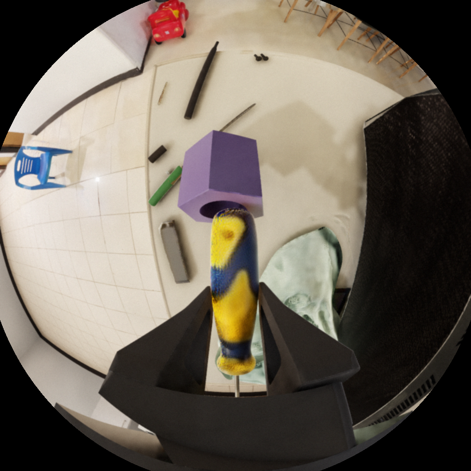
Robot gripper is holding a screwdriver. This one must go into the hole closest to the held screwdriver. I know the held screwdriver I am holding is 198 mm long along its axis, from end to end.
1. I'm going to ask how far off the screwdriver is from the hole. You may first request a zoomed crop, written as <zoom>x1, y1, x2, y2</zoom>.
<zoom>130, 150, 370, 390</zoom>
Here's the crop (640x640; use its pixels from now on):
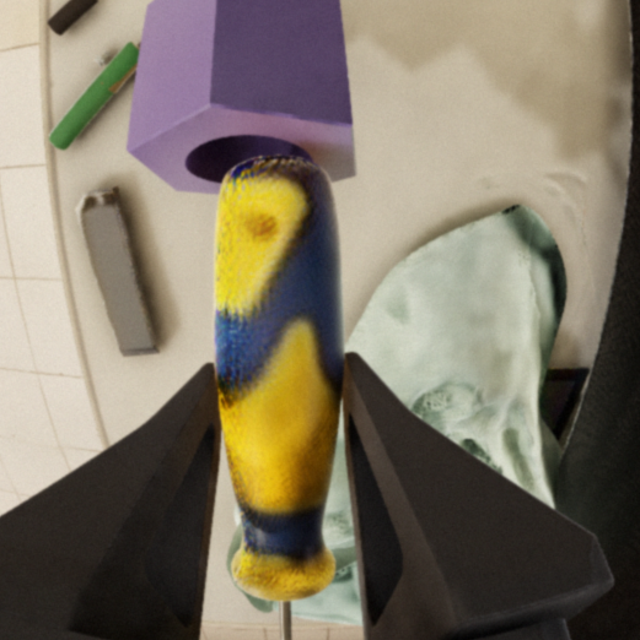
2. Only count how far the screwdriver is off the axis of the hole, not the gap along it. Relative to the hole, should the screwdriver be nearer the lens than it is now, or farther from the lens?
Farther
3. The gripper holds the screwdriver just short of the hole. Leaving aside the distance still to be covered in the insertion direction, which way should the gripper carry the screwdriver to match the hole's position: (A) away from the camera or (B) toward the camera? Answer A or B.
A
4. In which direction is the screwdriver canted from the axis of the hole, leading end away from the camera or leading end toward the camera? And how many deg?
Toward, 4°
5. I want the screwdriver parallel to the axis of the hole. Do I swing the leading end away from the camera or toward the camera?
Away
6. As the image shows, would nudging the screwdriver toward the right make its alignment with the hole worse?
Yes
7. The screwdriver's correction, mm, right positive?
-6.8 mm
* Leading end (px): [276, 164]
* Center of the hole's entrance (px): [249, 163]
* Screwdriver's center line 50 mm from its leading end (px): [280, 370]
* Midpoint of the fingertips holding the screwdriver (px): [281, 376]
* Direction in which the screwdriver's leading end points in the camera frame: [-0.02, -0.98, 0.17]
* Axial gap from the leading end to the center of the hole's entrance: 1.3 mm
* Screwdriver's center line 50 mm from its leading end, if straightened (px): [279, 372]
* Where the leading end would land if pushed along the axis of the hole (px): [276, 160]
